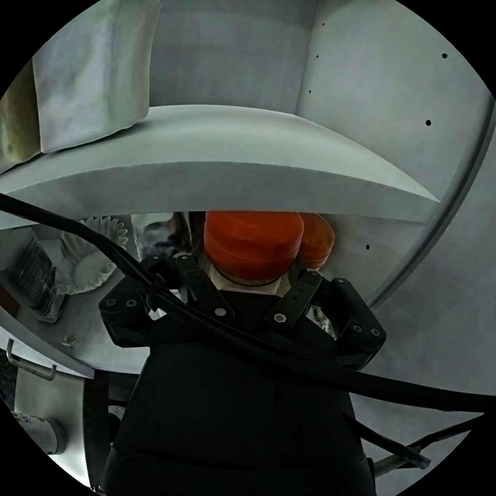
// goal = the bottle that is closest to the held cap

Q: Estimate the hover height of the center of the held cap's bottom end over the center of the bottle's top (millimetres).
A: 16.3 mm

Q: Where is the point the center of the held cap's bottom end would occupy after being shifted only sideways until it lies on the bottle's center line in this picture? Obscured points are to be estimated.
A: (251,241)

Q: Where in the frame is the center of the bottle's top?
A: (249,254)

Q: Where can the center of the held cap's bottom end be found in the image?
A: (250,246)

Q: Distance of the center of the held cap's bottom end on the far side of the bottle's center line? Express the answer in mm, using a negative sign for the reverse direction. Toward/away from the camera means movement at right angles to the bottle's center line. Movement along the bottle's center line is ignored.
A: -6.8

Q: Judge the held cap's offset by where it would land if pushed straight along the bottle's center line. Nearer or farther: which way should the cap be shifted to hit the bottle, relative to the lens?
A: Farther

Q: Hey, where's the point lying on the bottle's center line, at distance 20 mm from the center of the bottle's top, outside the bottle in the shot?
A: (252,237)

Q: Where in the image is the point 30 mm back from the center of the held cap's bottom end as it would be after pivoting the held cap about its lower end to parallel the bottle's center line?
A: (255,216)

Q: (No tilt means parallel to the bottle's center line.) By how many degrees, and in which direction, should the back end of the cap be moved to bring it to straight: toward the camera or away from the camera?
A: 7°, toward the camera

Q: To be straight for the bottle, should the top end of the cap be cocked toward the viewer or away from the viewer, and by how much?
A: Toward the viewer, 7°

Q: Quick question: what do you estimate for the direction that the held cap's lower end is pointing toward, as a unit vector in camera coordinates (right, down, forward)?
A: [-0.14, 0.79, 0.60]
